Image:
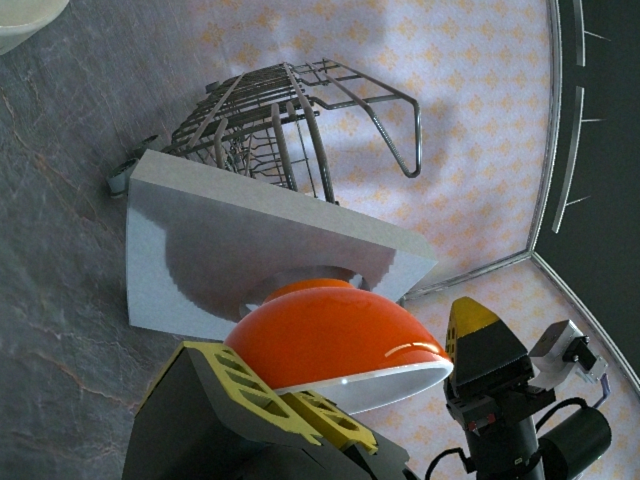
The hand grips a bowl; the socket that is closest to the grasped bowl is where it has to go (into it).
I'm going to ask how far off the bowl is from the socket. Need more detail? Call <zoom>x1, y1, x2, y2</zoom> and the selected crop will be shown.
<zoom>130, 110, 500, 480</zoom>
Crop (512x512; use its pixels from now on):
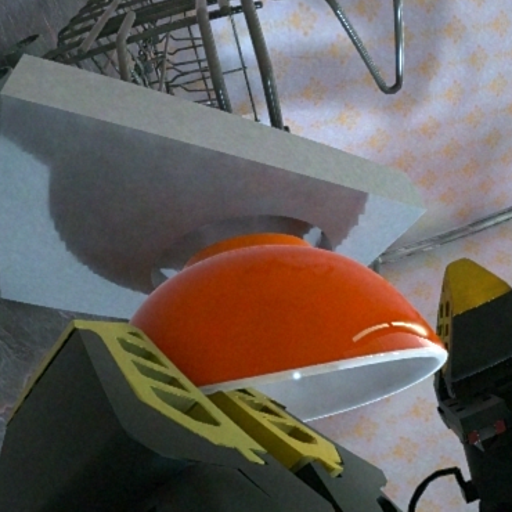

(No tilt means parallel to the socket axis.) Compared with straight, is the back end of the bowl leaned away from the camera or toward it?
Away from the camera

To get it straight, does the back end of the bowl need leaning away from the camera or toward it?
Toward the camera

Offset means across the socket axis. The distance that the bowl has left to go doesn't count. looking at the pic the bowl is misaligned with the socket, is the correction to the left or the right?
to the left

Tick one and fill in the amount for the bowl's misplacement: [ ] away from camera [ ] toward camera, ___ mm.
Toward camera, 24.2 mm
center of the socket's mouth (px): [243, 273]
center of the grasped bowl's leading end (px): [249, 269]
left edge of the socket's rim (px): [155, 288]
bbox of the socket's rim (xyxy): [151, 214, 331, 314]
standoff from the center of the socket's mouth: 12.9 mm
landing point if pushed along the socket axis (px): [244, 243]
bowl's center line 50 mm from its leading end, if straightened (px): [275, 391]
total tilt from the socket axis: 3.3 degrees
